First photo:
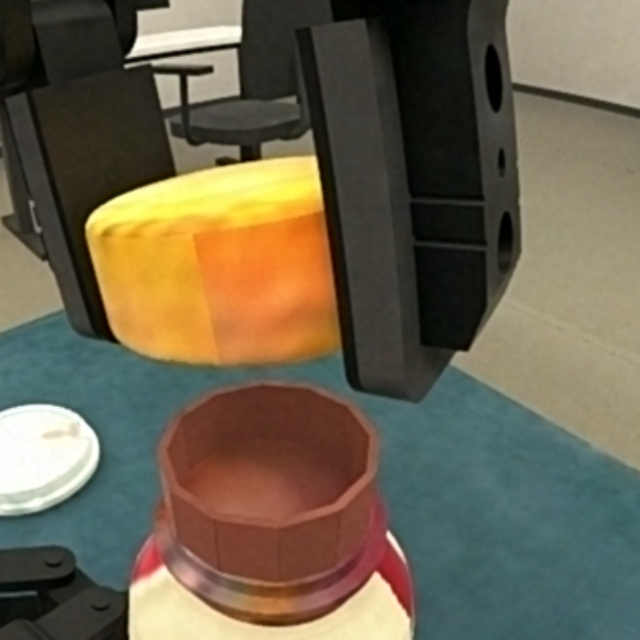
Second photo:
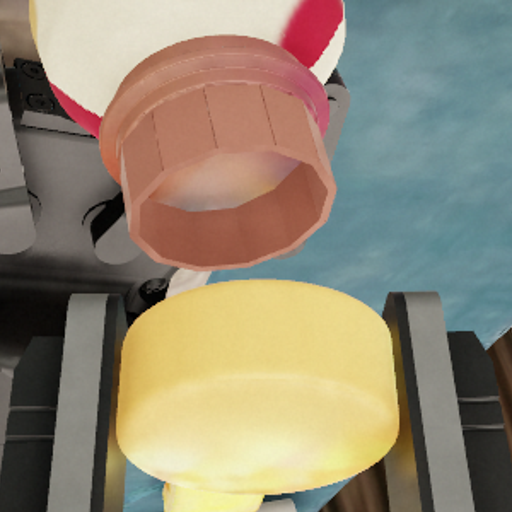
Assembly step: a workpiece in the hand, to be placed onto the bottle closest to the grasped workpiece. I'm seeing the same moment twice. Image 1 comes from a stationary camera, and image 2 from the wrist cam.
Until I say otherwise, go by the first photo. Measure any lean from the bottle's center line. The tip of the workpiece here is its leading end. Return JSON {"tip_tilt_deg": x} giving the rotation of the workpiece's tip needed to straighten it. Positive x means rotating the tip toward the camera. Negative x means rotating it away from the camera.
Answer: {"tip_tilt_deg": -6.4}
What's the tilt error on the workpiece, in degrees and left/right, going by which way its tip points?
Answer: 6.9° right
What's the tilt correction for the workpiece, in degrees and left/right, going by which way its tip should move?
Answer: 6.9° left
